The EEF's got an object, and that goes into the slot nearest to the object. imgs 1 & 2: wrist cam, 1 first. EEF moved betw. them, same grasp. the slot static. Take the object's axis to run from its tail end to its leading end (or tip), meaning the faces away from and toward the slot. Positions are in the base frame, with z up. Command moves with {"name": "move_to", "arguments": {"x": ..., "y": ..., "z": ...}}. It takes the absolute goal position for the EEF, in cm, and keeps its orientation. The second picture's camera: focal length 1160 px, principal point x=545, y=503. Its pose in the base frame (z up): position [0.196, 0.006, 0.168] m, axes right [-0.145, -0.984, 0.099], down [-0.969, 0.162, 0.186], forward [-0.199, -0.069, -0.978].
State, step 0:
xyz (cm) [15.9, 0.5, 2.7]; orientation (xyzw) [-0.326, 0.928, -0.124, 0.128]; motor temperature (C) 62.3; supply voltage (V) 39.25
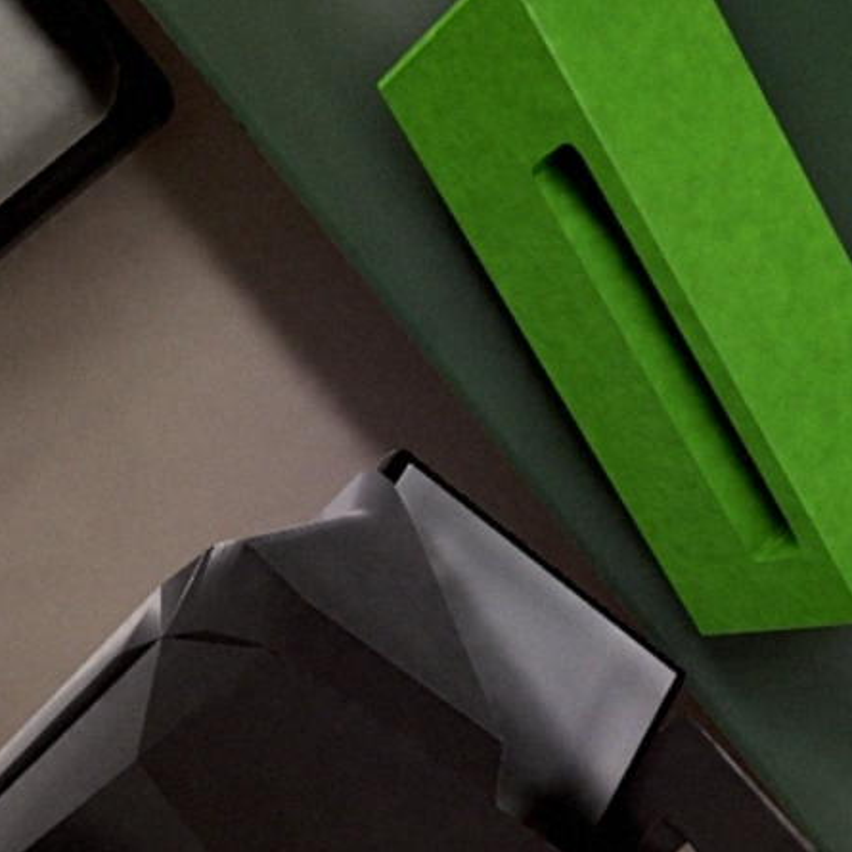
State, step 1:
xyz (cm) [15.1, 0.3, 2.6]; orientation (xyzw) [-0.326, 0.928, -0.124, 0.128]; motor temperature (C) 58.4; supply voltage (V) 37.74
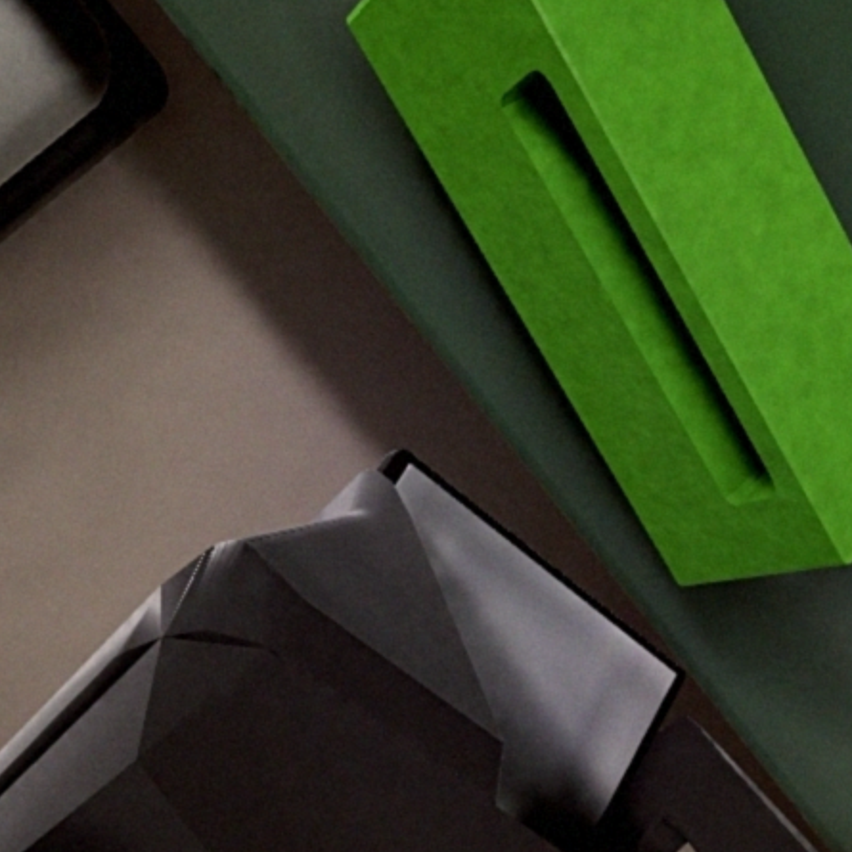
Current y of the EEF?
0.3 cm
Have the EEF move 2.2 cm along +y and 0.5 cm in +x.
{"name": "move_to", "arguments": {"x": 15.6, "y": 2.5, "z": 2.6}}
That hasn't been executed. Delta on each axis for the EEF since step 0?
[-0.8, -0.2, -0.1]
